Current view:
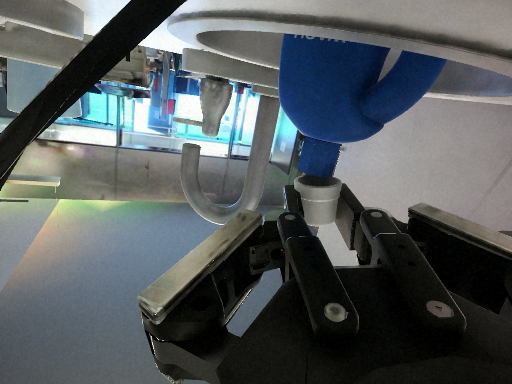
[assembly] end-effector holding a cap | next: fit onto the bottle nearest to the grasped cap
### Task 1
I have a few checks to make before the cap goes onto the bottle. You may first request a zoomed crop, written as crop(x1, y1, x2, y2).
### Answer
crop(270, 130, 370, 230)
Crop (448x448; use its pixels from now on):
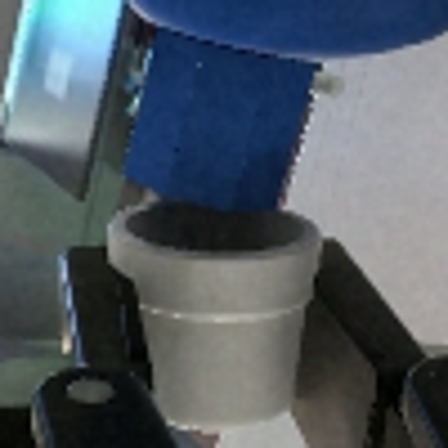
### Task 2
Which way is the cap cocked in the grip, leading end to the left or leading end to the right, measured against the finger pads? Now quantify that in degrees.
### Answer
right, 1.2 deg
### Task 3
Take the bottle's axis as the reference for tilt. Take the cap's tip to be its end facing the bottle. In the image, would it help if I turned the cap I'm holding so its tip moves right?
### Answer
Yes
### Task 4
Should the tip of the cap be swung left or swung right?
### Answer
It should be swung right.
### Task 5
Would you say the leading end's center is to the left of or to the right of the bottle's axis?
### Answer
right
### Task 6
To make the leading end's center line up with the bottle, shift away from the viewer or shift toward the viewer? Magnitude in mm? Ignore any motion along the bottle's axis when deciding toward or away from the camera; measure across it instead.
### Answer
Unclear from this view: probably between 3 mm toward and 7 mm away. A closer look or another angle would help.
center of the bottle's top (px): [198, 185]
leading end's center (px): [213, 225]
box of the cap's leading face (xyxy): [109, 198, 321, 258]
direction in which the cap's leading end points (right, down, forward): [-0.02, -0.95, -0.32]
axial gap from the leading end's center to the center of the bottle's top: 4 mm
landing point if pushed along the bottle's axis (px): [221, 196]
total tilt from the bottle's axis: 11.5 deg
